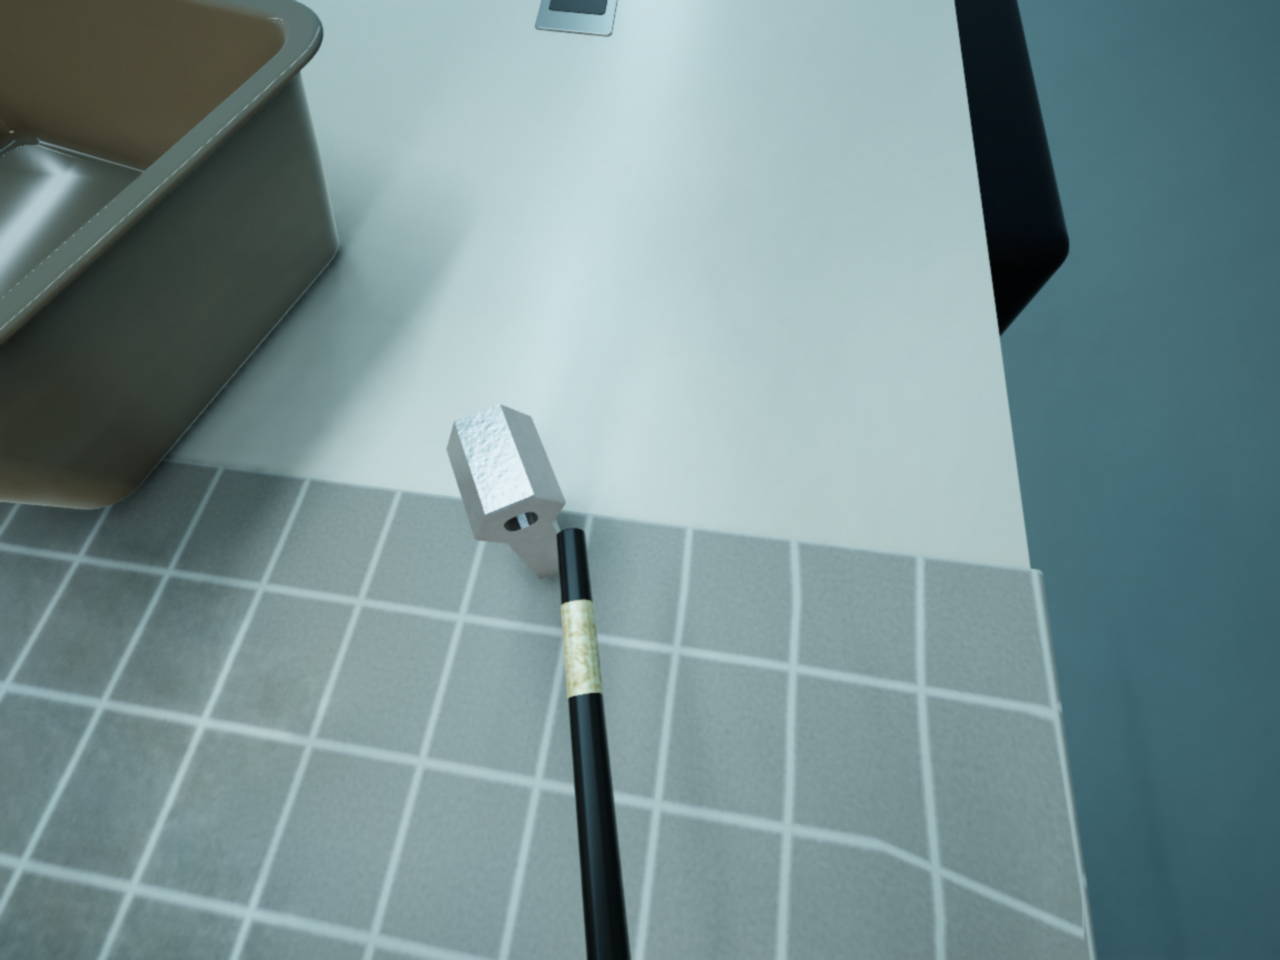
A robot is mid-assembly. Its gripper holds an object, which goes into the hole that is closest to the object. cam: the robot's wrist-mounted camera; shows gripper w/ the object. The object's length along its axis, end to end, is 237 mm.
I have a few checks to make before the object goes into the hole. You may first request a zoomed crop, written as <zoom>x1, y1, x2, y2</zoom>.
<zoom>420, 370, 690, 640</zoom>
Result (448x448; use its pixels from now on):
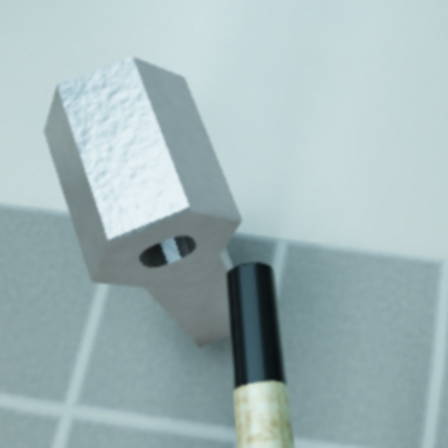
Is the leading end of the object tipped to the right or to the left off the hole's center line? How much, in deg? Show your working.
Leading end at x=250, y=271
10 mm back along its center line: x=255, y=332
If it were straight, that would be at x=273, y=330
The difference has a component of 17.7 px to the left
At about 6.89 px/mm, that's 17.7 / 6.89 = 2.6 mm
Its tail end leans asin(2.6 / 10) = 15° that way, so its leading end points to the right
So: 15 degrees right
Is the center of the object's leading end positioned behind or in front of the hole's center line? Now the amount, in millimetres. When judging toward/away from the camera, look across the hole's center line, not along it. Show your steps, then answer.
Leading end at x=250, y=271, hole at x=168, y=252
Gap along the axis ≈ 14.6 mm
Pushed straight in, it lands at x=218, y=191
Its miss has a component of 39.3 px toward the viewer
Scale that way ≈ 2.57 px/mm
Offset = 39.3 / 2.57 = 15.3 mm
So: 15.3 mm in front
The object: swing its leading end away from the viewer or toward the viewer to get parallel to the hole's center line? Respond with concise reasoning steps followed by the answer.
If it were straight, the object would be seen about 69° from end-on
It's seen about 63° from end-on
Its tail end leans 69 - 63 = 6° toward the viewer, so its leading end points away from the viewer
So: toward
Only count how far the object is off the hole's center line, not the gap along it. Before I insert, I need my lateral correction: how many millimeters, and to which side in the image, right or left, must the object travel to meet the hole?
11.1 mm, left
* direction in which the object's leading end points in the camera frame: [-0.15, -0.84, 0.52]
